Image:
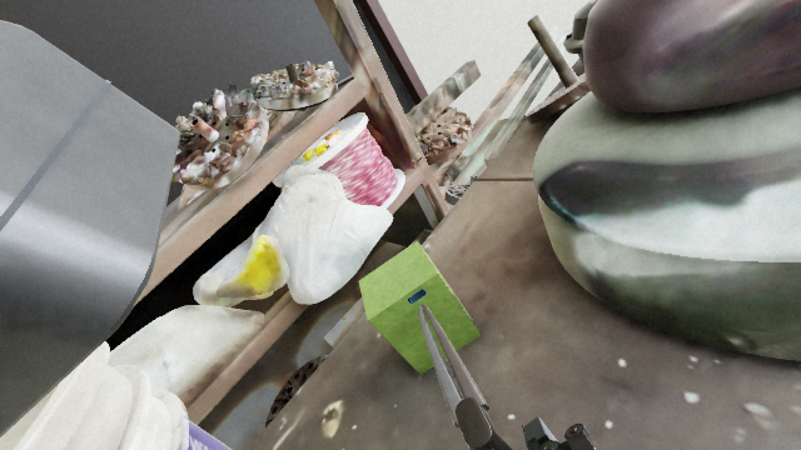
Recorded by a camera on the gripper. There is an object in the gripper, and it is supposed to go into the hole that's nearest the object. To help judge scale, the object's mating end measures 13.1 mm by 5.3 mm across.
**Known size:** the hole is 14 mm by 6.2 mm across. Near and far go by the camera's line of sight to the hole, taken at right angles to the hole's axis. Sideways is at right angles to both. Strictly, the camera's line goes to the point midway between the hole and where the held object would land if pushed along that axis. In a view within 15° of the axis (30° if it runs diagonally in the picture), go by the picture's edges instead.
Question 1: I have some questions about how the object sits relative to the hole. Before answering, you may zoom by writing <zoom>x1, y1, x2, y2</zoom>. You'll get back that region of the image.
<zoom>360, 260, 490, 390</zoom>
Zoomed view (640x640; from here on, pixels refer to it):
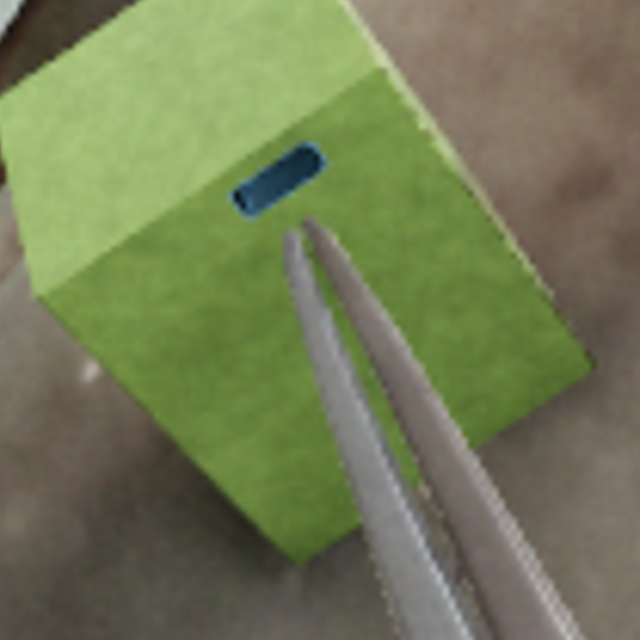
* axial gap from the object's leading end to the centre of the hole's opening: 9.2 mm
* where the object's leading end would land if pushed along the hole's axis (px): x=281, y=191
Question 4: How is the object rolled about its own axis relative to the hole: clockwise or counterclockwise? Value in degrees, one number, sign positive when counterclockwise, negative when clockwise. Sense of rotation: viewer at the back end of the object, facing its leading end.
2
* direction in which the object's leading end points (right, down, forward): [-0.26, -0.46, 0.85]
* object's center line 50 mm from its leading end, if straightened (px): x=423, y=493
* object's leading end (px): x=299, y=229
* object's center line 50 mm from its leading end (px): x=432, y=513
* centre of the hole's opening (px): x=278, y=180
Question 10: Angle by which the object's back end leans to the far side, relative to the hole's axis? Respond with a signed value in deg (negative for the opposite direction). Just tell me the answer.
4
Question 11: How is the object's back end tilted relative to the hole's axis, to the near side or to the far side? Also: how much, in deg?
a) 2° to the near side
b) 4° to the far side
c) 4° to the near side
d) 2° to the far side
b
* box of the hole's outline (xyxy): [228, 140, 327, 219]
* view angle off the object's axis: 46°
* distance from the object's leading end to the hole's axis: 2.1 mm
